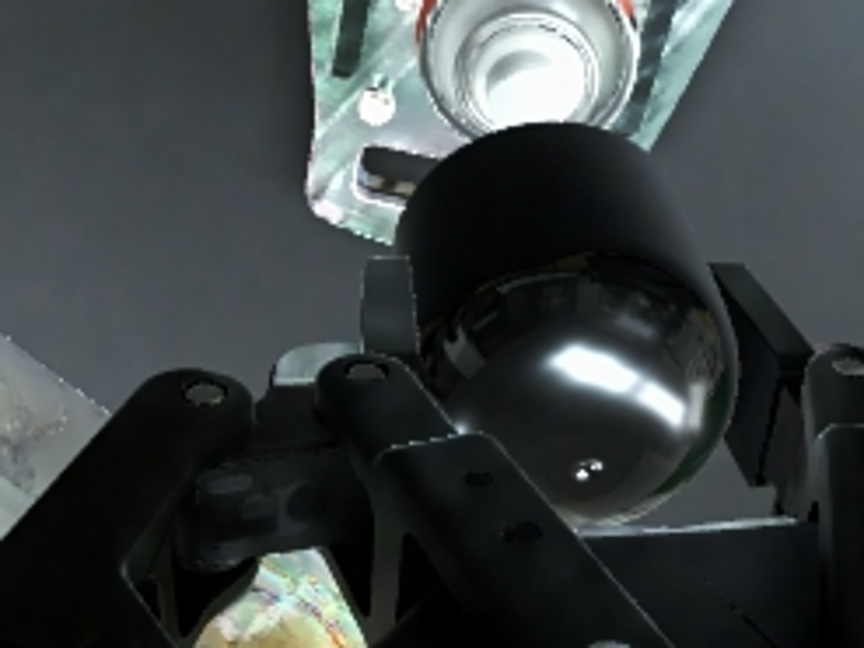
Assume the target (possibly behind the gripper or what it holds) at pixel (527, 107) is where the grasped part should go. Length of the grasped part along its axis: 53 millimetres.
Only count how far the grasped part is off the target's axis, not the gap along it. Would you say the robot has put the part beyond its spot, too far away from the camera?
Yes
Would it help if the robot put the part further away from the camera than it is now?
No
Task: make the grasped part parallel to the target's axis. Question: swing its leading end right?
yes
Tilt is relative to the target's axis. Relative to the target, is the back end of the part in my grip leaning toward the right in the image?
Yes
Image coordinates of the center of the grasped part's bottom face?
[541, 251]
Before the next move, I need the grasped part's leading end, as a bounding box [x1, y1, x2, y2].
[393, 120, 685, 362]
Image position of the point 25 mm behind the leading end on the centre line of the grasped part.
[560, 343]
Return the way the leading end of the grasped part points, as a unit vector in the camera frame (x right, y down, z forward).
[0.02, -0.50, 0.86]
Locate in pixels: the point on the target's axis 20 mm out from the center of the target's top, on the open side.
[527, 154]
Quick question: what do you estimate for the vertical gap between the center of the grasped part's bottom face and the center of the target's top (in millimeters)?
39.0
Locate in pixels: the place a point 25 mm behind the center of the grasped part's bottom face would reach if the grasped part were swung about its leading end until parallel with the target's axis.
[541, 339]
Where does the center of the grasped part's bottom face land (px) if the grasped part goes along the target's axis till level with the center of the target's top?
[539, 147]
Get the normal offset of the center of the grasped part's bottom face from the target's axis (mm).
9.7
